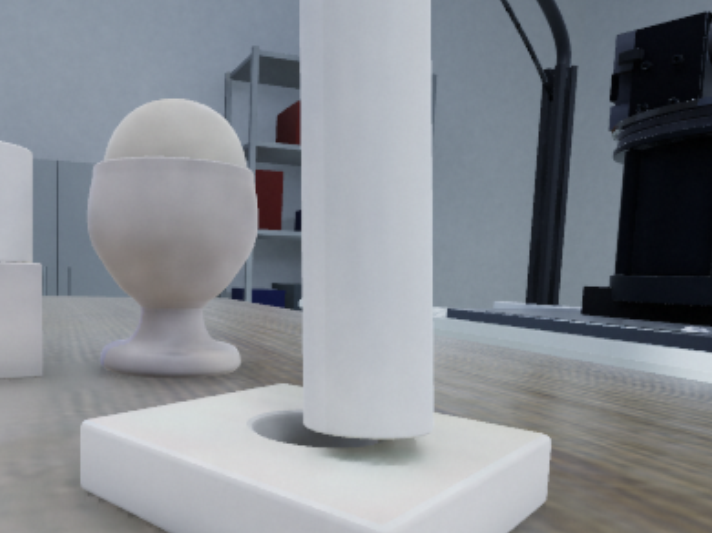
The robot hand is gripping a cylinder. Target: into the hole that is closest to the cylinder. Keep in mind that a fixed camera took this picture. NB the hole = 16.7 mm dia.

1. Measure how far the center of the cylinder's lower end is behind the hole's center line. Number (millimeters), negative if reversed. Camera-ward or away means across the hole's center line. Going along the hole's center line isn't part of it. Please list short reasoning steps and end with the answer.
Bottom at (366, 426), hole at (317, 426)
Gap along the axis ≈ 2.3 mm
Pushed straight in, it lands at (365, 446)
Its miss has a component of 15.5 px toward the viewer
Scale that way ≈ 2.16 px/mm
Offset = 15.5 / 2.16 = 7.2 mm
Answer: -7.2

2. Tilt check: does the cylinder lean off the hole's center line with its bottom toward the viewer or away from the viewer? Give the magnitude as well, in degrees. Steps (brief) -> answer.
If it were straight, the cylinder would be seen about 76° from end-on
It's seen about 80° from end-on
Its top leans 80 - 76 = 4° away from the viewer, so its bottom points toward the viewer
Answer: toward, 4°

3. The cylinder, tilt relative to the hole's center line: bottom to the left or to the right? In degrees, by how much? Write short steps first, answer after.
Bottom at (366, 426)
30 mm back along its center line: (369, 170)
If it were straight, that would be at (380, 166)
The difference has a component of 10.4 px to the left
At about 8.96 px/mm, that's 10.4 / 8.96 = 1.2 mm
Its top leans asin(1.2 / 30) = 2° that way, so its bottom points to the right
Answer: right, 2°

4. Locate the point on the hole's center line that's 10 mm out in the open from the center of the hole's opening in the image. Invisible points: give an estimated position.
(321, 351)
